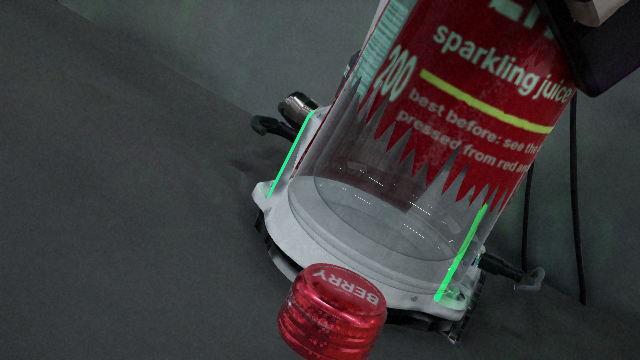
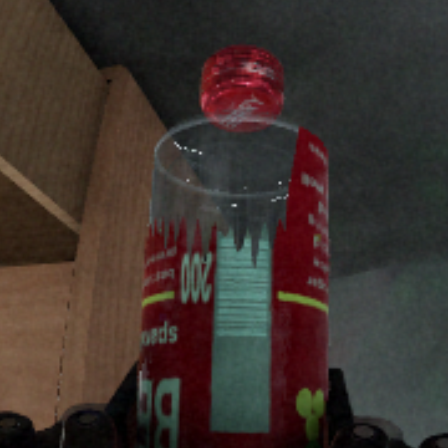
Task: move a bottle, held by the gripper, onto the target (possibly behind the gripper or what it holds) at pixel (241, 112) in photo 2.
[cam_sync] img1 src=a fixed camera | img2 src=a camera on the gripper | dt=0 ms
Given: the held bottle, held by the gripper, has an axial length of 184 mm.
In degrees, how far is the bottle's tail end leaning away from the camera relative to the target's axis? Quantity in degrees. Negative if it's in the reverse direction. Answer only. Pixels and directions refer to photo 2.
4.7
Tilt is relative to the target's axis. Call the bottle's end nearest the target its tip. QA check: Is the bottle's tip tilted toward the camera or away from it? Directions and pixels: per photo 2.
The tip is tilted 4.7° toward the camera.
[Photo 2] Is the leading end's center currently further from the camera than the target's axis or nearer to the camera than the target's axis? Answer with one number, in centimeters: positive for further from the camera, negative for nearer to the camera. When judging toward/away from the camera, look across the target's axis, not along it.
0.07
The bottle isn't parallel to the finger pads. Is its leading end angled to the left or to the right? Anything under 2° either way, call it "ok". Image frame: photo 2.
ok
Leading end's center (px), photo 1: (368, 242)
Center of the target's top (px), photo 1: (346, 285)
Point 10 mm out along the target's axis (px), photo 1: (361, 256)
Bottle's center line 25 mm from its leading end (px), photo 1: (412, 165)
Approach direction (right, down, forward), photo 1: [-0.38, 0.86, 0.35]
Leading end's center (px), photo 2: (241, 149)
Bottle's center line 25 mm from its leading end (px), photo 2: (237, 223)
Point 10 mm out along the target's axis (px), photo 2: (240, 137)
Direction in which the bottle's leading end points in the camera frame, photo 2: [0.02, -0.96, 0.29]
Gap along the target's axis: 1.42 cm
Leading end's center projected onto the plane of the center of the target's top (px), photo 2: (242, 114)
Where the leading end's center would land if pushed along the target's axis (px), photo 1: (348, 285)
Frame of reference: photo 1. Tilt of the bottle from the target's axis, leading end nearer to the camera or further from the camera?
Nearer
